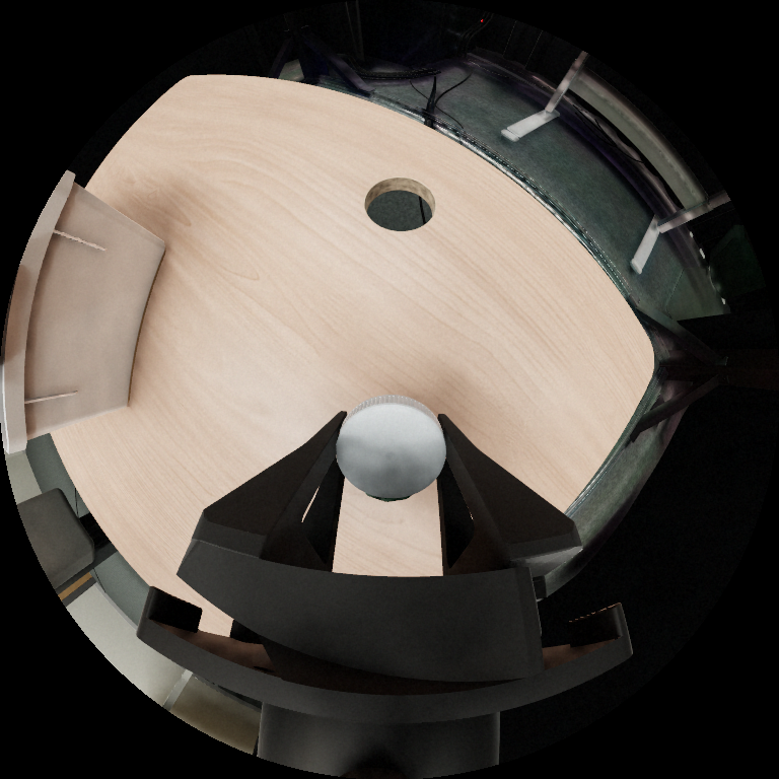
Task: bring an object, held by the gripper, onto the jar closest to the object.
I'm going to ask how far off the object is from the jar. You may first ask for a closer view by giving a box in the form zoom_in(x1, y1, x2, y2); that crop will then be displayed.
zoom_in(320, 330, 550, 560)
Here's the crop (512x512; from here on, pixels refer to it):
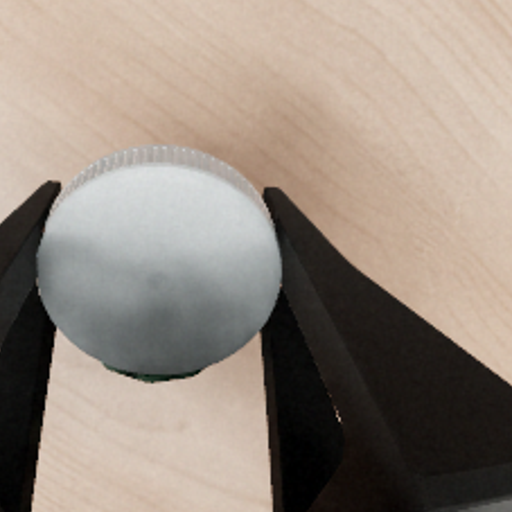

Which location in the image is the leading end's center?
(159, 255)

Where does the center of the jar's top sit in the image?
(157, 306)

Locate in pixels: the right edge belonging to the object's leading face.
(275, 255)

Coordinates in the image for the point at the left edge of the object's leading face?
(44, 251)

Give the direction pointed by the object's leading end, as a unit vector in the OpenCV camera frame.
[0.03, -0.30, 0.95]

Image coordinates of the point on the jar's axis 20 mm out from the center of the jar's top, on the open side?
(156, 349)

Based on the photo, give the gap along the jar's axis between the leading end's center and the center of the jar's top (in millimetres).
10 mm

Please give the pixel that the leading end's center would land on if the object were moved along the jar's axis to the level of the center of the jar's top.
(159, 240)

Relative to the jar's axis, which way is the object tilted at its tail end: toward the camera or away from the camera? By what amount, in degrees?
away, 13 degrees

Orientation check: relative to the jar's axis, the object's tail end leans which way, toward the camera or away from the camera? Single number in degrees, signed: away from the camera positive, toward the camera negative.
13

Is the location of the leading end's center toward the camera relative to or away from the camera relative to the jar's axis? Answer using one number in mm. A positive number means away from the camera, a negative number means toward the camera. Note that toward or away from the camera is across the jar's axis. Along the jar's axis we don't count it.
-13

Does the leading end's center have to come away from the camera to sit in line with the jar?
yes
